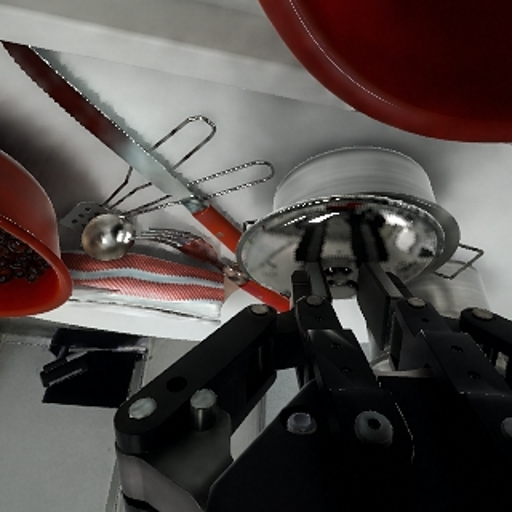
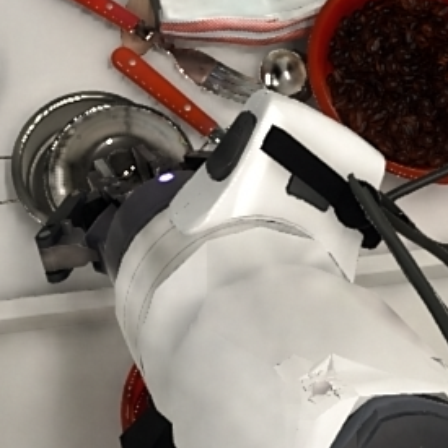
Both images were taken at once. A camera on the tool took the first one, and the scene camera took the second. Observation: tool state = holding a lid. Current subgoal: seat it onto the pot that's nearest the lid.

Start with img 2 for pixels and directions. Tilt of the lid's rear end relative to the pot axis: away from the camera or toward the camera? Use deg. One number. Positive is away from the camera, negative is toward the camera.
+1
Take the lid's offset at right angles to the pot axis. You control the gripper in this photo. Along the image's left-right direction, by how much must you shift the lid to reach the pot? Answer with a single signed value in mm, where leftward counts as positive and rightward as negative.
+18.8 mm
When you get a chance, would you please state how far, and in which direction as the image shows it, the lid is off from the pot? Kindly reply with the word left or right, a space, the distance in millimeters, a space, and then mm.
right 18.8 mm
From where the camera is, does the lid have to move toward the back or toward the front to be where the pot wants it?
back
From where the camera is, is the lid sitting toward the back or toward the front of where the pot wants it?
front
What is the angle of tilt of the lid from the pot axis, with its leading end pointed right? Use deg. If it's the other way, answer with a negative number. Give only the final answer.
+1
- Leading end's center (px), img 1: (334, 254)
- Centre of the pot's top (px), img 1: (355, 255)
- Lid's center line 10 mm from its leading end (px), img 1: (337, 273)
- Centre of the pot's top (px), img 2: (91, 162)
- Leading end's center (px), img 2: (121, 173)
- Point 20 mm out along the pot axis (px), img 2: (90, 150)
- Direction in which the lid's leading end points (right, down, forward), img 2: [-0.05, 0.44, 0.90]
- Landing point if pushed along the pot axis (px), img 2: (121, 178)
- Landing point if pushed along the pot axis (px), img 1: (333, 238)
